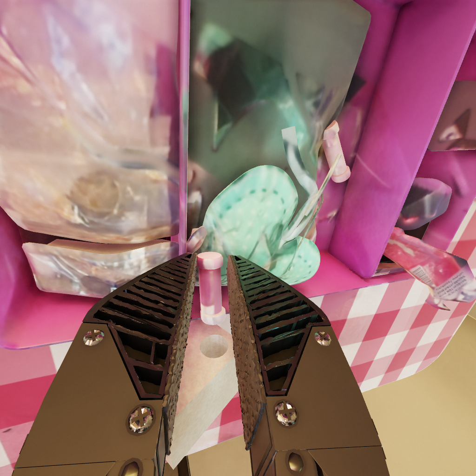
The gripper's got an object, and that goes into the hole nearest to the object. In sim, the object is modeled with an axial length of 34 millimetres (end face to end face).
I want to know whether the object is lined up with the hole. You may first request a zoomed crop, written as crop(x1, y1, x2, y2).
crop(160, 220, 330, 390)
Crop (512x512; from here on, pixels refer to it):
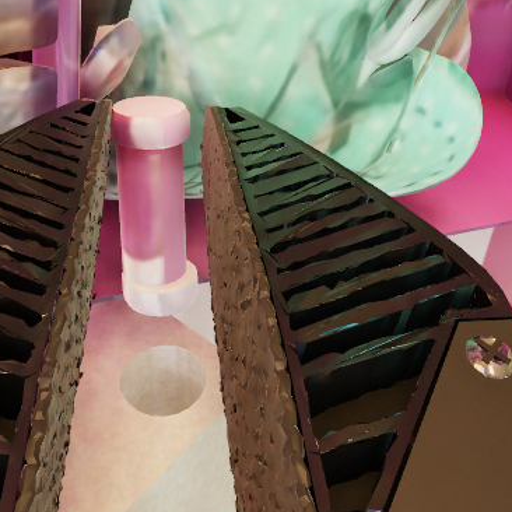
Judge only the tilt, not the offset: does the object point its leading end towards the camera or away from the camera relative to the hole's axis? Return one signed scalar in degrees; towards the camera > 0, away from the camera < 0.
14
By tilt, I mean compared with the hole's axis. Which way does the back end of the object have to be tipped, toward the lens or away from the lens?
Toward the lens
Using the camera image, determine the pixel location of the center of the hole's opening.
[163, 378]
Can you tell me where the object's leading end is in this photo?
[160, 297]
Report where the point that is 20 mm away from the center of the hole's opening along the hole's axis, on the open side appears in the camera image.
[160, 296]
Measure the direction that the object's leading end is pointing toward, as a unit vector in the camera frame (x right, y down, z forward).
[-0.02, 0.97, 0.23]
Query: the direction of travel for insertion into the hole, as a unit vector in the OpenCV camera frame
[-0.02, 0.89, 0.46]
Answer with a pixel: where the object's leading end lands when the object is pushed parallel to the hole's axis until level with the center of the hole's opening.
[163, 377]
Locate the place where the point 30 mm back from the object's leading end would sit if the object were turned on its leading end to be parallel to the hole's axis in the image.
[156, 149]
